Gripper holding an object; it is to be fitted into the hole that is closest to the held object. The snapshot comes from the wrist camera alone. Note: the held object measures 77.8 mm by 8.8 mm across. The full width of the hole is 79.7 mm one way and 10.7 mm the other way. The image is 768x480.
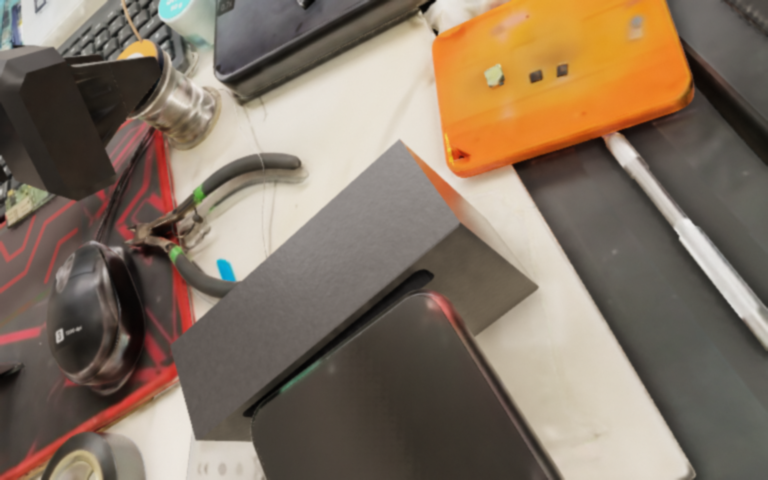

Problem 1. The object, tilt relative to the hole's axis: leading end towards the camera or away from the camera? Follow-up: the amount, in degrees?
Towards, 5 degrees
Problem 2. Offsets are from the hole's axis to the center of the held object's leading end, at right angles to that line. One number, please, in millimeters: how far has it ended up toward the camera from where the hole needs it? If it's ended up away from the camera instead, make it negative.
+3.4 mm
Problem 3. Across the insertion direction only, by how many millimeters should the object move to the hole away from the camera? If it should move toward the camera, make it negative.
+3.4 mm
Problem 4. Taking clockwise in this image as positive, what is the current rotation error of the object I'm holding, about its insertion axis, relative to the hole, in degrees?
+2°
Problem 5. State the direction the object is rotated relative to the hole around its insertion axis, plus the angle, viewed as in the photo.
clockwise, 2°
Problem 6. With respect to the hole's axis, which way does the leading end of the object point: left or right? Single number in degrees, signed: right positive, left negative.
-1
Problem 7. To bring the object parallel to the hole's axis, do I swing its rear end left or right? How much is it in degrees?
Left, 1 degree
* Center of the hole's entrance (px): [334, 348]
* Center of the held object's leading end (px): [336, 349]
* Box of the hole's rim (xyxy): [242, 269, 433, 417]
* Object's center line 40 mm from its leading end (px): [396, 470]
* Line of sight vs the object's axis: 69 degrees
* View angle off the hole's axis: 64 degrees
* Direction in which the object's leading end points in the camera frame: [-0.46, -0.75, 0.47]
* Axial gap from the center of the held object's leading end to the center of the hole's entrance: 2.3 mm
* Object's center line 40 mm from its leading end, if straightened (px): [392, 469]
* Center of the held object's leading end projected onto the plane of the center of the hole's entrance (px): [333, 343]
